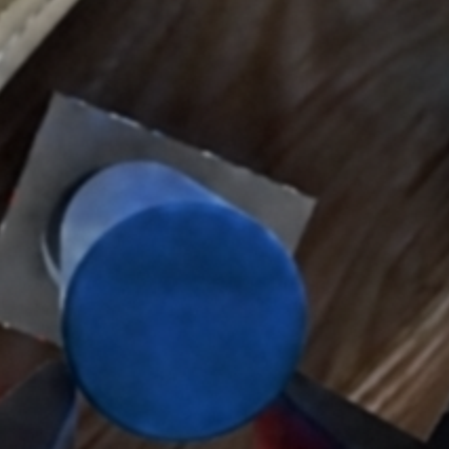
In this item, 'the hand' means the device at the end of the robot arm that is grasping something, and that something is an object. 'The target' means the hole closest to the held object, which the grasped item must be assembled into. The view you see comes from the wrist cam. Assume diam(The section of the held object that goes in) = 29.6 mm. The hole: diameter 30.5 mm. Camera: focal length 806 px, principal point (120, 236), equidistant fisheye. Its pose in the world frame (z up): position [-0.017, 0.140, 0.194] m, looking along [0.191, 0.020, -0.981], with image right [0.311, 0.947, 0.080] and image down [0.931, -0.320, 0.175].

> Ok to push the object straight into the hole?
No. Move the object 0.3 cm to the left and 0.2 cm toward the bottom of the picture. Then guide it straight in.
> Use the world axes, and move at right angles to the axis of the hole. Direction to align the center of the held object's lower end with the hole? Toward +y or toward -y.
-y
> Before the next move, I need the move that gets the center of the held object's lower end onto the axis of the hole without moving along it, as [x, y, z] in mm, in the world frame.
[0.8, -3.5, 0.0]
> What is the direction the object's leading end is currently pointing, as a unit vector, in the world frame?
[0.01, 0.00, -1.00]
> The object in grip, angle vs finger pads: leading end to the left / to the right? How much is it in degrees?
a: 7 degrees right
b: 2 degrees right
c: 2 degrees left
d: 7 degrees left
c
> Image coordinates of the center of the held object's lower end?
(139, 239)
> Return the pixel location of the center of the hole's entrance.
(119, 241)
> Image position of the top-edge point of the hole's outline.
(119, 164)
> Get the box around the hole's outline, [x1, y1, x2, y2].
[43, 165, 195, 314]
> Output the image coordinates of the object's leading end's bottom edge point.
(138, 315)
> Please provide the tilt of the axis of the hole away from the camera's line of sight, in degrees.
11 degrees
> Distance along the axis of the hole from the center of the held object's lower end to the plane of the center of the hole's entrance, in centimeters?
Unclear from nearly end-on: probably 0.5 to 2.1 cm. A look from the side would help.
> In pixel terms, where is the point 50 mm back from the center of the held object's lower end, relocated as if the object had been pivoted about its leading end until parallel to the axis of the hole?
(179, 309)
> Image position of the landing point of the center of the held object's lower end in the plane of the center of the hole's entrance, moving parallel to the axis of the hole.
(134, 231)
